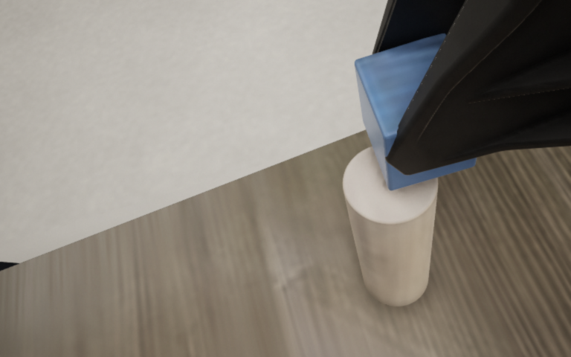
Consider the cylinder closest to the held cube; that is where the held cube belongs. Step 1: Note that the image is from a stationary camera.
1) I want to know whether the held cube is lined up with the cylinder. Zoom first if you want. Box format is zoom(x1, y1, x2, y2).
zoom(230, 0, 470, 240)
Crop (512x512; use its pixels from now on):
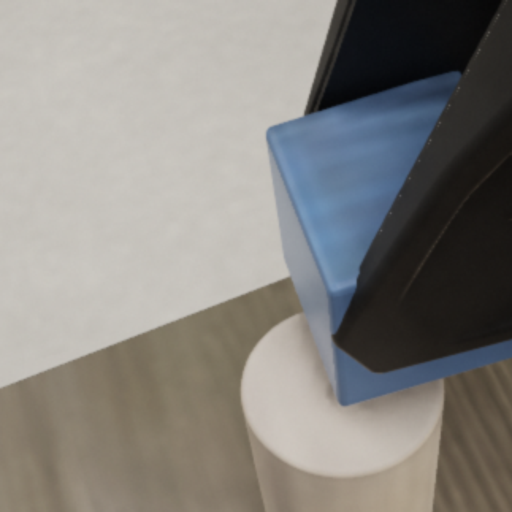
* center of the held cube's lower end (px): (397,302)
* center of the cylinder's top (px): (339,385)
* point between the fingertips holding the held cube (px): (332,265)
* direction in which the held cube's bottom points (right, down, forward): [0.22, 0.50, 0.83]
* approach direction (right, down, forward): [0.21, 0.50, 0.84]
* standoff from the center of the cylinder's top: 2.6 mm
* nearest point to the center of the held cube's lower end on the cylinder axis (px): (339,376)
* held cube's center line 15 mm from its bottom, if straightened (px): (398,241)
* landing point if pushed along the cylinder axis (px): (396,312)
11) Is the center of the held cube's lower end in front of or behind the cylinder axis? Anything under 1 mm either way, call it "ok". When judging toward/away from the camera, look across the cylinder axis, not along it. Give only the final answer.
behind
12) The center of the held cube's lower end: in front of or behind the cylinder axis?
behind
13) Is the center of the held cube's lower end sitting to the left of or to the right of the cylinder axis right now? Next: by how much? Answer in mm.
right, 8.6 mm
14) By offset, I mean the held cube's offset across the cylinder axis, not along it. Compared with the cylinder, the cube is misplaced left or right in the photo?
Right
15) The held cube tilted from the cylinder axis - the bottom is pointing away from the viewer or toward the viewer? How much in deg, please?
toward, 0.3 degrees
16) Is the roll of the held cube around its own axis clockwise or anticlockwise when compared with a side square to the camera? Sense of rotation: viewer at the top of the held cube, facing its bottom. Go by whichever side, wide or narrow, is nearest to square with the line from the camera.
anticlockwise
